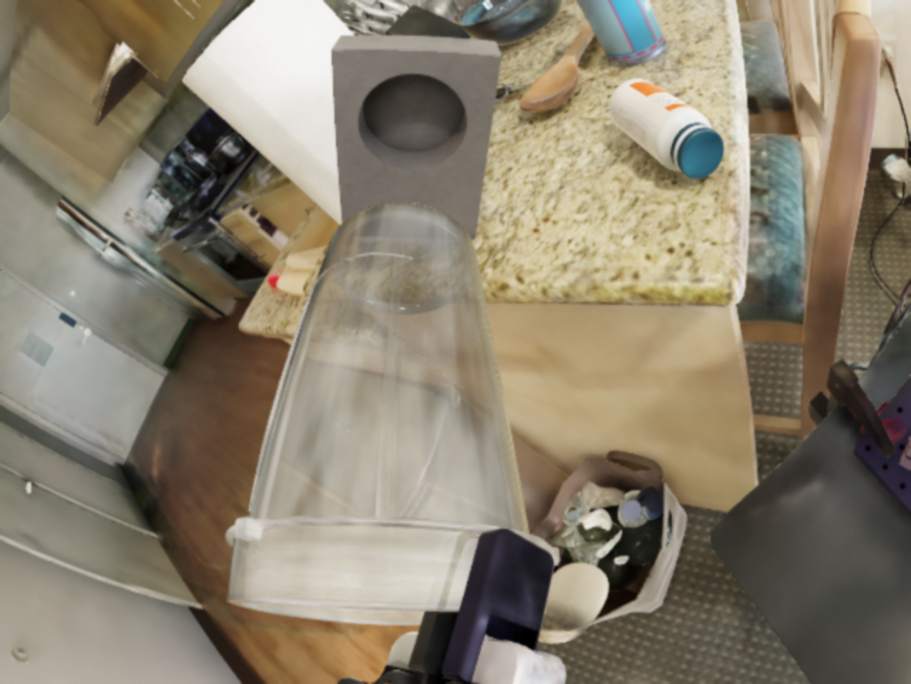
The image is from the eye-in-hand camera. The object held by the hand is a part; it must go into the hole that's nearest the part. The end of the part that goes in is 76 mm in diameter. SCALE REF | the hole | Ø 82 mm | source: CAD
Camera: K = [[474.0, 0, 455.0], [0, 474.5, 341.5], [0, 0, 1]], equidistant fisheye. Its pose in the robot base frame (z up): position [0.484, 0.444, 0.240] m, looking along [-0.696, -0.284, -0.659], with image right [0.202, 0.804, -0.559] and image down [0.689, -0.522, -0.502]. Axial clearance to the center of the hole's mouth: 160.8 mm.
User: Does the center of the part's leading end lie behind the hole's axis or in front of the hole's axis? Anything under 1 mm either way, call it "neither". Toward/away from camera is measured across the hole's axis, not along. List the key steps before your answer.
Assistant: Leading end at (401, 258), hole at (412, 124)
Gap along the axis ≈ 160.8 mm
Pushed straight in, it lands at (412, 119)
Its miss has a component of 4.4 px toward the viewer
Scale that way ≈ 1.18 px/mm
Offset = 4.4 / 1.18 = 3.7 mm
Answer: In front
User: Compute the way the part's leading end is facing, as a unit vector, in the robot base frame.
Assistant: [-0.97, 0.23, 0.03]
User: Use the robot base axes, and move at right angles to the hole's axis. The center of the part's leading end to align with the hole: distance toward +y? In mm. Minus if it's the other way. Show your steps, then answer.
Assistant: Move to the right ≈ 0.2 mm, along [0.15, 0.74, -0.66]
Move away from the viewer ≈ 3.8 mm, along [-0.13, -0.65, -0.75]
y: 0.2 × 0.74 + 3.8 × -0.65 = -2.3 mm
Answer: -2.3
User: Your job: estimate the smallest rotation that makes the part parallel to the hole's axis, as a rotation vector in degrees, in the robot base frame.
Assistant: [0, -2, 2]
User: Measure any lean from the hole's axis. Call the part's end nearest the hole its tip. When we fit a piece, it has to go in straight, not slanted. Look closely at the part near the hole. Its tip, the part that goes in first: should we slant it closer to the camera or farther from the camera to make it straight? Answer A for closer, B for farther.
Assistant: B
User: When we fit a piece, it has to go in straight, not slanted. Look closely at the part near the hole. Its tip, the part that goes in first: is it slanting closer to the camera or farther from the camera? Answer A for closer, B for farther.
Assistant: A
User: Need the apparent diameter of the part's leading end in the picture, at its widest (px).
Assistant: 145 px
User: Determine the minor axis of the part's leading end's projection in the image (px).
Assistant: 105 px
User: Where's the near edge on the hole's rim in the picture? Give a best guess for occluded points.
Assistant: (416, 74)
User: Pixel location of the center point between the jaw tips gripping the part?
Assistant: (499, 547)
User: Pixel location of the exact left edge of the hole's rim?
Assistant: (358, 121)
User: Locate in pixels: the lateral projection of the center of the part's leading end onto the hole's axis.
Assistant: (402, 263)
